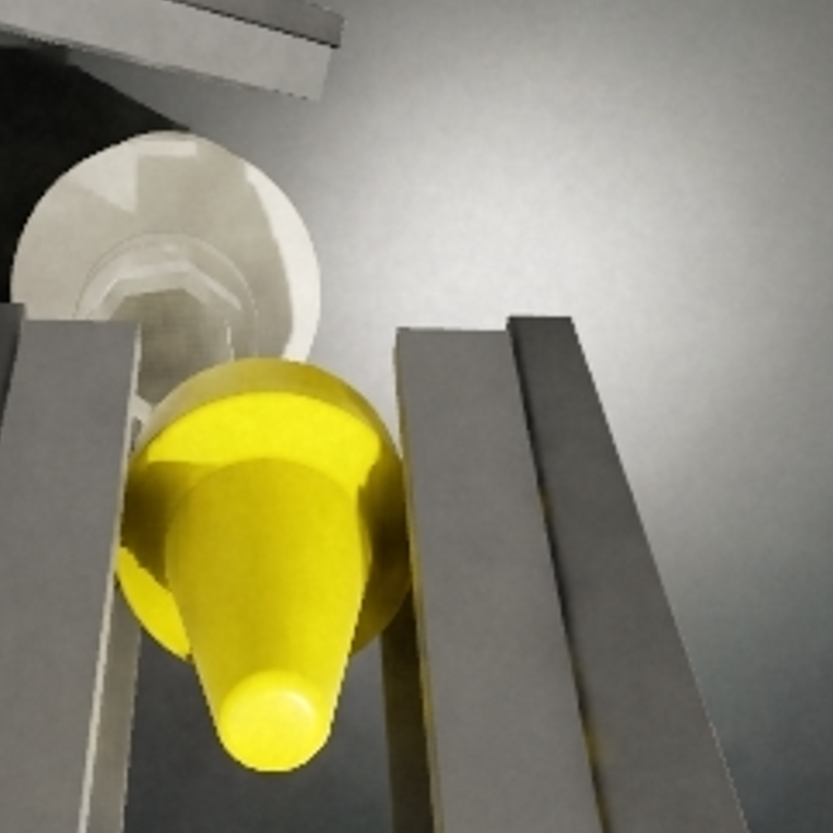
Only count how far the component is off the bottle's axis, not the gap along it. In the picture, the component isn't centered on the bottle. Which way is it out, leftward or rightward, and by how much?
Rightward, 7 mm
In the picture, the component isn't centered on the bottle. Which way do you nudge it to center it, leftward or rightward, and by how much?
Leftward, 7 mm
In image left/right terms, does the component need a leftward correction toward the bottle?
Yes
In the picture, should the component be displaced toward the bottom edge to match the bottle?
No
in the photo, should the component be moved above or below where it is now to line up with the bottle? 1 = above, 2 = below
1
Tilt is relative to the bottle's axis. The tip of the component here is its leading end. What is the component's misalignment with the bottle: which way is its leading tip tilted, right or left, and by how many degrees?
Right, 4 degrees
